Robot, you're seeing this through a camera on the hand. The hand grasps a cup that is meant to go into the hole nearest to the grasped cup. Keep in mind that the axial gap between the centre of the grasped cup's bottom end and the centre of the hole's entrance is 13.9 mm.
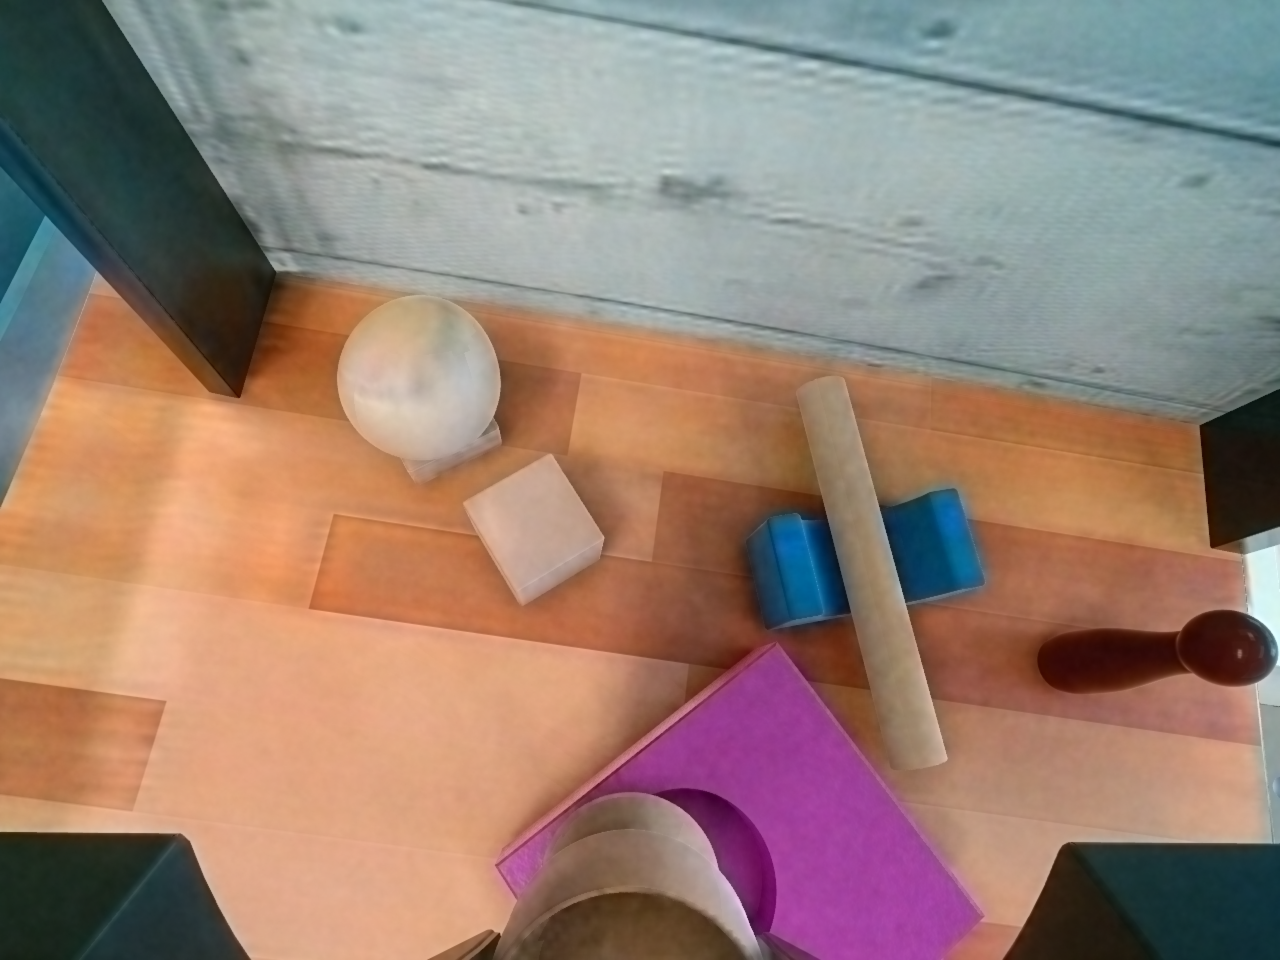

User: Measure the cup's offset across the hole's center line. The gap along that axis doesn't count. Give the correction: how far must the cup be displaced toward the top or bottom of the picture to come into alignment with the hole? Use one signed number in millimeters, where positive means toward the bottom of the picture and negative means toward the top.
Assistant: +4.6 mm
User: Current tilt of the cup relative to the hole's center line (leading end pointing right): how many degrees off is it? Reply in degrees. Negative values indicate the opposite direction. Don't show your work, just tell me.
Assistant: 5
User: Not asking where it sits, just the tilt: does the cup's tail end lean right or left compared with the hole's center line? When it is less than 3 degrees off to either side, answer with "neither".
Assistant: Left
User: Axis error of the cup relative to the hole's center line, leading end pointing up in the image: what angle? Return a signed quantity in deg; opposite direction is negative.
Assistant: 12
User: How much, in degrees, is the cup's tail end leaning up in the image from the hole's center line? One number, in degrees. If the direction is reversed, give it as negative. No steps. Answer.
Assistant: -12
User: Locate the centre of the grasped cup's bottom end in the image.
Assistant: (629, 881)
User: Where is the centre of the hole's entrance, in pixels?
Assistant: (684, 888)
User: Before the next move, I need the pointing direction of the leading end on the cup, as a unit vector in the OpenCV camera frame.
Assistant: [-0.01, 0.08, 1.00]
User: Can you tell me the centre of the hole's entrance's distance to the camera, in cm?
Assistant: 21.6 cm
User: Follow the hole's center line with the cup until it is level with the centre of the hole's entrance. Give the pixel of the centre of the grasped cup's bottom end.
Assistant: (625, 869)
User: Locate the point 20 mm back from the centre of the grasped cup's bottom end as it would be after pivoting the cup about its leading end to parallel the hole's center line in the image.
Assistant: (637, 901)
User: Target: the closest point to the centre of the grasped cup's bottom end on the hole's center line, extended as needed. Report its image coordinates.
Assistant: (693, 901)
